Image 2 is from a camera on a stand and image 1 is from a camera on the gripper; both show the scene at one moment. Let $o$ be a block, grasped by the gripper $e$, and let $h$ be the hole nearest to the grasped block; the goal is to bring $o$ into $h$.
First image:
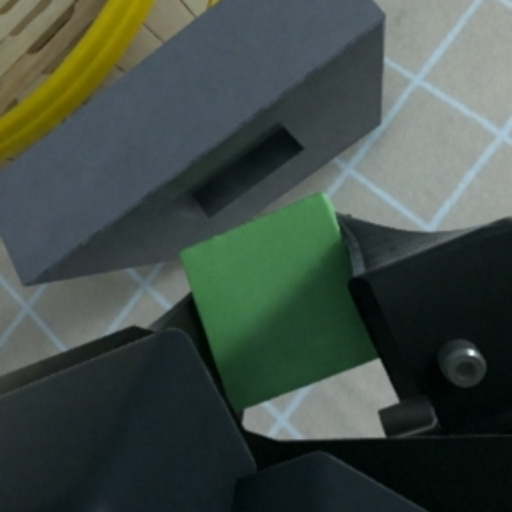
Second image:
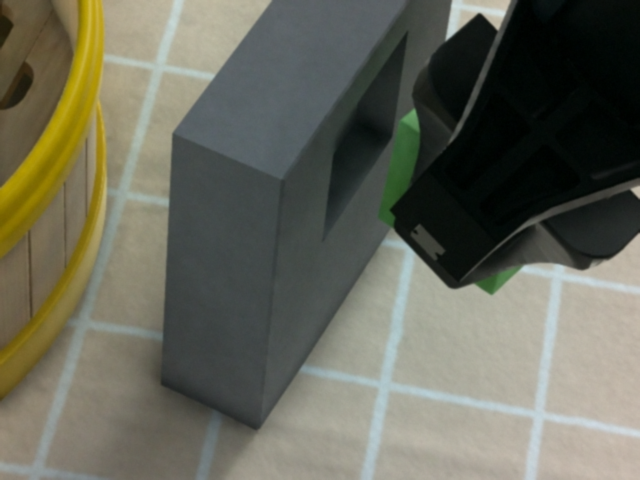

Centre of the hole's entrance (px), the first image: (237, 178)
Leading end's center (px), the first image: (263, 221)
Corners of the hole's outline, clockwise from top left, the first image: (147, 218), (278, 120), (305, 148), (208, 219)
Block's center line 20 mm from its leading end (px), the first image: (293, 299)
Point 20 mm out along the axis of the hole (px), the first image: (276, 238)
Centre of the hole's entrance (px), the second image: (364, 136)
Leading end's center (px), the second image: (430, 132)
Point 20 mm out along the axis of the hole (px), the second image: (440, 168)
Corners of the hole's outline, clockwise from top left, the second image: (408, 28), (392, 137), (321, 243), (335, 135)
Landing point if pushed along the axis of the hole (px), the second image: (371, 107)
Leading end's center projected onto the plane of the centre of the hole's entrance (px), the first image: (231, 171)
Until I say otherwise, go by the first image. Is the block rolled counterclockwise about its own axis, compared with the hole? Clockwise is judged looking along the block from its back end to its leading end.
No
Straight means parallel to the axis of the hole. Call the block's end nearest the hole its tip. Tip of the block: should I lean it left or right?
Left.
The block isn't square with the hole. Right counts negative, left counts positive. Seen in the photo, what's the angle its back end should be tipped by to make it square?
-12°
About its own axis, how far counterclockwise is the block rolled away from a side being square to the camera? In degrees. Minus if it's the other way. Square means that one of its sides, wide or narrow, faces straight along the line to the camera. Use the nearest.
11
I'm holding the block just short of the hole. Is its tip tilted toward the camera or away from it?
Toward the camera.
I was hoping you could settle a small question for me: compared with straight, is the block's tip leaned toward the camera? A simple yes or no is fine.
Yes
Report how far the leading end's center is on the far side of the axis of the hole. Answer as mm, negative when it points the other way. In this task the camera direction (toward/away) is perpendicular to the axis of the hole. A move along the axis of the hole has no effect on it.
-9.0
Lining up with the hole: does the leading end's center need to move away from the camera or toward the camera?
Away
